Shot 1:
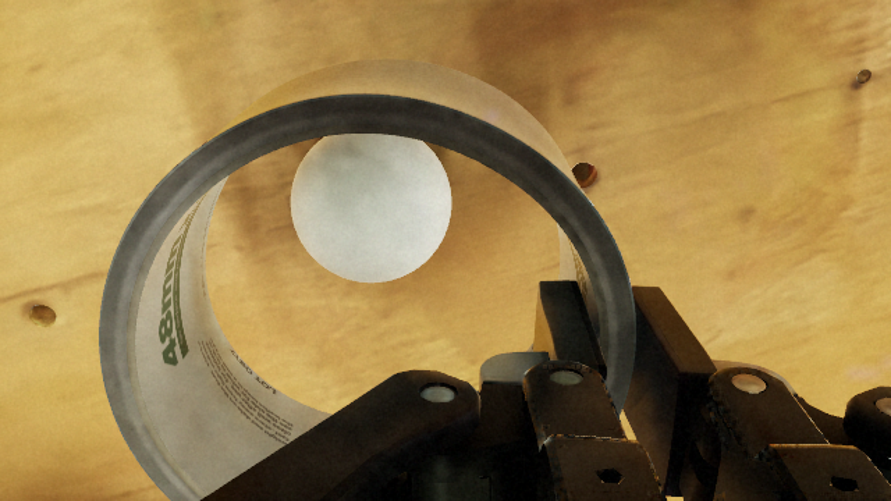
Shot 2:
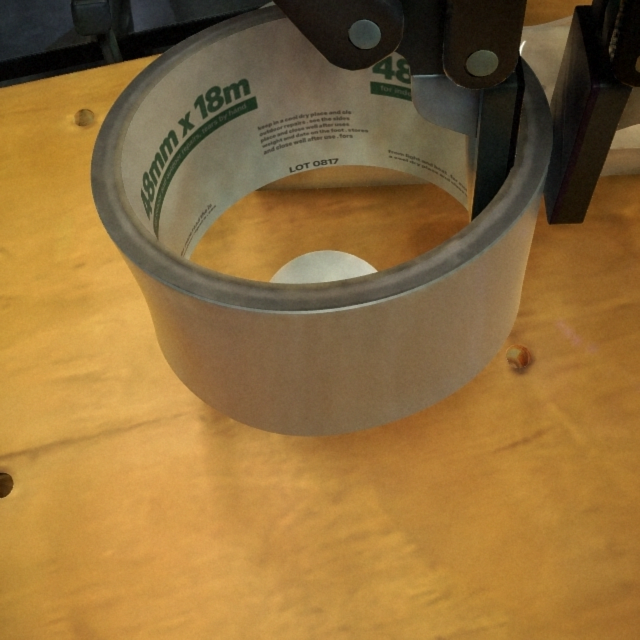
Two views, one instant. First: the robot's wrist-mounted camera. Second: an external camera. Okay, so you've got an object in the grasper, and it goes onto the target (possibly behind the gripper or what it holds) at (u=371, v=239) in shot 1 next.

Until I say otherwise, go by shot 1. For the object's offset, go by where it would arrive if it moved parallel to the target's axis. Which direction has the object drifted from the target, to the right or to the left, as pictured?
It has drifted to the right.
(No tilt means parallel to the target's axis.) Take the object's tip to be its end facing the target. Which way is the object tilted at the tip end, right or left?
Right
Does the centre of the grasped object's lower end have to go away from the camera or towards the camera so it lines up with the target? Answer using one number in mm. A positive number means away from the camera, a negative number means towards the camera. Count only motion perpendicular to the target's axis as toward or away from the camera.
-0.4
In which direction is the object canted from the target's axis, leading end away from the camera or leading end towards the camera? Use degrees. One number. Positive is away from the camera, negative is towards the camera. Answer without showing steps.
+10
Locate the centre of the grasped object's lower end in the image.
(380, 261)
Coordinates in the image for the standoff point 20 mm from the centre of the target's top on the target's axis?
(371, 283)
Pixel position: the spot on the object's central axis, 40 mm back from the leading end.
(365, 334)
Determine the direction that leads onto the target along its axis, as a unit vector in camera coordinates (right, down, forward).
[-0.07, -0.48, 0.87]
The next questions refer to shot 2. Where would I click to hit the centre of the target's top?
(325, 289)
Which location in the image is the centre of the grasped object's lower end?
(332, 273)
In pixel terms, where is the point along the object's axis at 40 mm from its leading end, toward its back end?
(316, 154)
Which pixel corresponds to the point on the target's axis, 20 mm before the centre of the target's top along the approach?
(323, 252)
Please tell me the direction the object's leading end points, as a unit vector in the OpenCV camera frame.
[0.10, 0.57, 0.81]
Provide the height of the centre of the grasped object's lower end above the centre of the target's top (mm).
9.9 mm
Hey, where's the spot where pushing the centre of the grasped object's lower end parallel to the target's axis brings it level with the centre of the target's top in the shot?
(333, 291)
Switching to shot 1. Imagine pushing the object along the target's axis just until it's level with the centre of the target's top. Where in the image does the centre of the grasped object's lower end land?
(380, 240)
